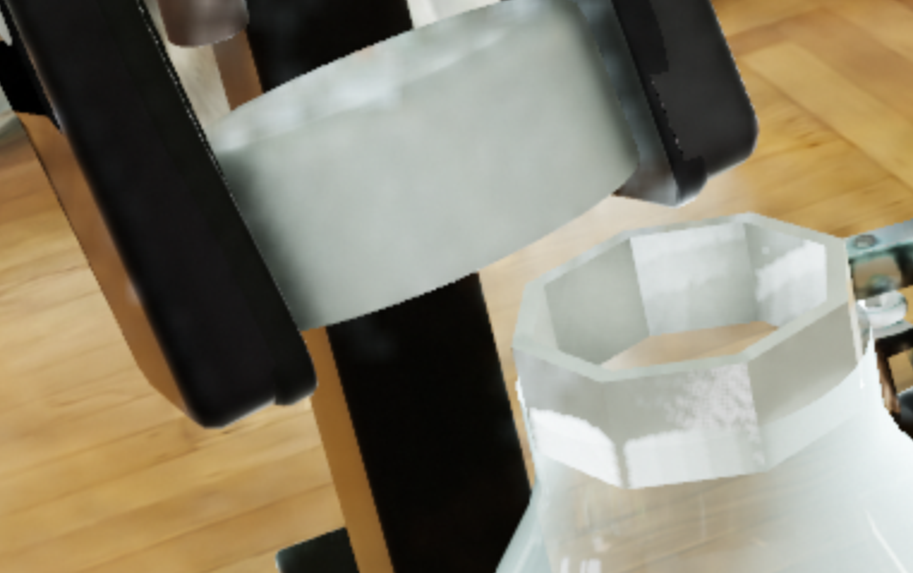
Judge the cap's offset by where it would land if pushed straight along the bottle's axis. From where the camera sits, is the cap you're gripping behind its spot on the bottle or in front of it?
In front
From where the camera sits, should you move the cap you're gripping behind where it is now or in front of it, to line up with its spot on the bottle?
Behind
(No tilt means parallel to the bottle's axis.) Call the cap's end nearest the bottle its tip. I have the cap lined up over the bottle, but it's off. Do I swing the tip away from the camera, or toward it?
Away from the camera.
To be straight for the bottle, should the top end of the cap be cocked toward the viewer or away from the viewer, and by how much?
Toward the viewer, 12°
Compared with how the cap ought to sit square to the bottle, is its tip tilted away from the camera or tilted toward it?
Toward it
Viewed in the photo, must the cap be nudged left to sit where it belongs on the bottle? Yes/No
No
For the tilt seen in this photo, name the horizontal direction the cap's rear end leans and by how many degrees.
Left, 9°
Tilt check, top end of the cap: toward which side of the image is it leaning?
Left
